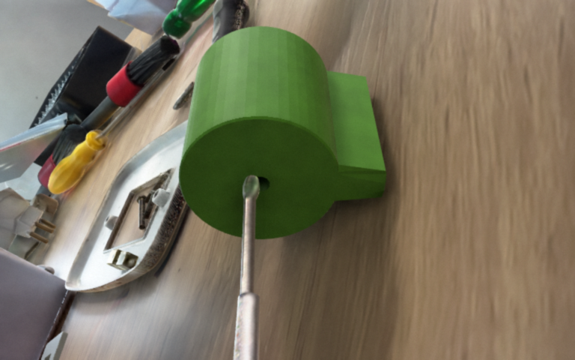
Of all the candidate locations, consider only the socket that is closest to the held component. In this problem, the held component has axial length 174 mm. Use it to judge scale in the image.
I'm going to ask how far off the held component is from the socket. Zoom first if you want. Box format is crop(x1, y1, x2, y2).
crop(150, 130, 320, 300)
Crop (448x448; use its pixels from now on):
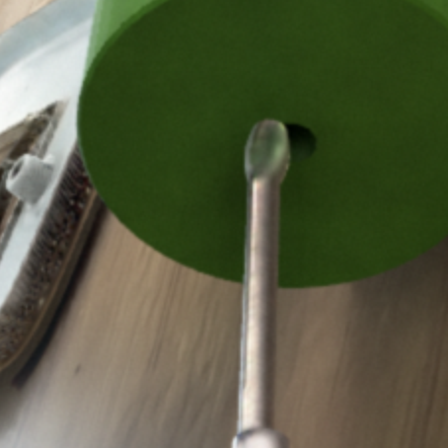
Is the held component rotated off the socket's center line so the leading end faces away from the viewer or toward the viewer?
Toward
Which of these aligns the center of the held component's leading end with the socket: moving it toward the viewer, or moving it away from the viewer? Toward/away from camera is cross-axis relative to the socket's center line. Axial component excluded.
Away
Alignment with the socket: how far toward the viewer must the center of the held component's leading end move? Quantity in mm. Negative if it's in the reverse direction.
-2.5
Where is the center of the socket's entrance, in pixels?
(290, 143)
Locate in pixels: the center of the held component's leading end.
(269, 129)
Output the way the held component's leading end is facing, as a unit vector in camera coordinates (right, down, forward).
[0.00, -0.75, 0.66]
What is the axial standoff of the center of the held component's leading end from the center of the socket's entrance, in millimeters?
1.0
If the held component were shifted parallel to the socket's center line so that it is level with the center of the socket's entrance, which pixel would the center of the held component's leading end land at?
(269, 122)
